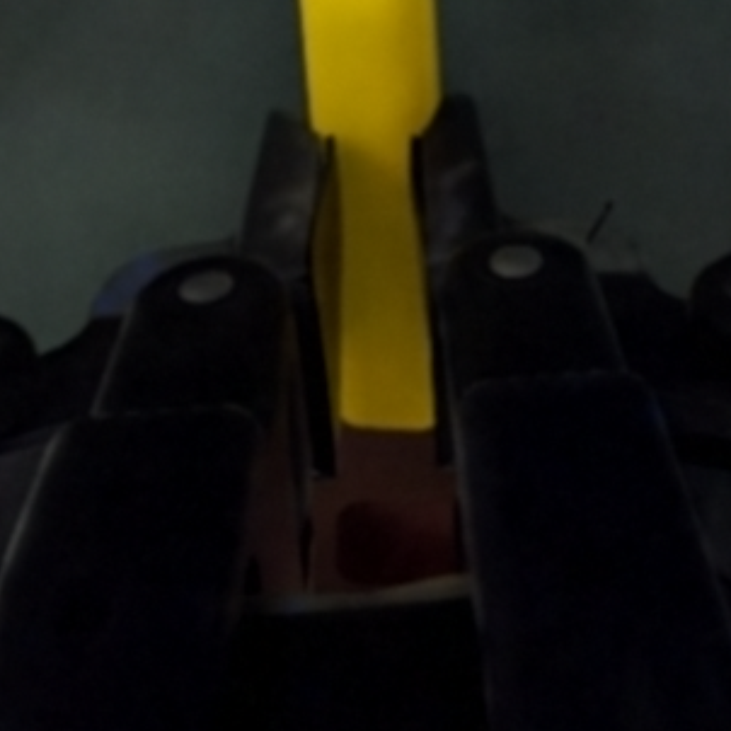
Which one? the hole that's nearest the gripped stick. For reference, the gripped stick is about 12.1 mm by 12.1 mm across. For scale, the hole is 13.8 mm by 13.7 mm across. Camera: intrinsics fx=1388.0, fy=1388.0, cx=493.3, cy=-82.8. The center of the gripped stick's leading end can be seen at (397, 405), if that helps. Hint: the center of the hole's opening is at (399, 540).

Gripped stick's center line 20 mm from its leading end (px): (386, 242)
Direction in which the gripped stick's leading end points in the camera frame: [0.04, 0.96, 0.26]
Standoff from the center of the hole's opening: 13.1 mm
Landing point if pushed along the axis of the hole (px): (393, 509)

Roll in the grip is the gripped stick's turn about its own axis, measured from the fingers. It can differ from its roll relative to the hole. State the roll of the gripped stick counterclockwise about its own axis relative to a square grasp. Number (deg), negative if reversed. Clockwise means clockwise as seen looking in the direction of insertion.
-13

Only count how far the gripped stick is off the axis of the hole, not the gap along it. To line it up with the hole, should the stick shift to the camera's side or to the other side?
the camera's side

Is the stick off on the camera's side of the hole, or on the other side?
the other side

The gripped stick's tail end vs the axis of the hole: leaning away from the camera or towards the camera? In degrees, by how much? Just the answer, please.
Towards, 2°

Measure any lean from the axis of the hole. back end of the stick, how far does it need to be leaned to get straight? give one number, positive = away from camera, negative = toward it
+2°

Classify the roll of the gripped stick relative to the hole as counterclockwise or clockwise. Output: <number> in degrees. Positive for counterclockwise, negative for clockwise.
-14

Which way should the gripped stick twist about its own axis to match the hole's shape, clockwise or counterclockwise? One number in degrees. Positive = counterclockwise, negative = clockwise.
+14

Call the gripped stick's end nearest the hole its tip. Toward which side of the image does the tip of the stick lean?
Right

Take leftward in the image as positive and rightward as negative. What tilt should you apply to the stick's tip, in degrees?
6°

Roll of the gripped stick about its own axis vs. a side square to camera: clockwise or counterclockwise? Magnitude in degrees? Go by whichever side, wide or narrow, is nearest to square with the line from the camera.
Clockwise, 15°
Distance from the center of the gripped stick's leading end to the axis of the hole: 5.4 mm
